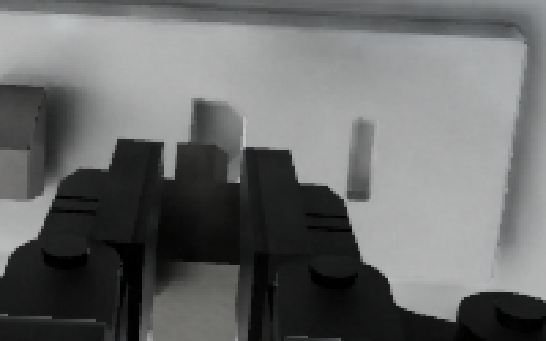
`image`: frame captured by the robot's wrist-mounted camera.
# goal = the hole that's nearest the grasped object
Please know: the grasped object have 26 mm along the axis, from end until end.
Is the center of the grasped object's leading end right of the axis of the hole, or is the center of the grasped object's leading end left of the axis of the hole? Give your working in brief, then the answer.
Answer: Leading end at (201, 179), hole at (216, 147)
Gap along the axis ≈ 25.4 mm
Pushed straight in, it lands at (205, 120)
Its miss has a component of 12.8 px left
Scale that way ≈ 5.38 px/mm
Offset = 12.8 / 5.38 = 2.4 mm
=> Left

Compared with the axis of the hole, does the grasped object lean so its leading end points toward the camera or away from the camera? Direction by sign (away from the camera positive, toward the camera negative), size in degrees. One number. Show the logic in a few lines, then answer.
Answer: If it were straight, the grasped object would be seen about 26° from end-on
It's seen about 46° from end-on
Its back end leans 46 - 26 = 20° away from the camera, so its leading end points toward the camera
=> -20

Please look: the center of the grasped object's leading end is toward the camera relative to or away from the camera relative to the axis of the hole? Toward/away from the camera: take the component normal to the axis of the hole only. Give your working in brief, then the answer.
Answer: Leading end at (201, 179), hole at (216, 147)
Gap along the axis ≈ 25.4 mm
Pushed straight in, it lands at (205, 120)
Its miss has a component of 26.0 px toward the camera
Scale that way ≈ 4.95 px/mm
Offset = 26.0 / 4.95 = 5.3 mm
=> Toward

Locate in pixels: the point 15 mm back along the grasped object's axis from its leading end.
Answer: (197, 251)

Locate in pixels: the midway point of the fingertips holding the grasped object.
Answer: (199, 225)

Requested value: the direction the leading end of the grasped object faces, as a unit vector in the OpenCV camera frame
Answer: [0.07, -0.63, 0.78]

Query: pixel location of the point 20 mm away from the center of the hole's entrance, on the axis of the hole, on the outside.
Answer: (215, 195)

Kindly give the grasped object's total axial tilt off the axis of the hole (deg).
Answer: 21°
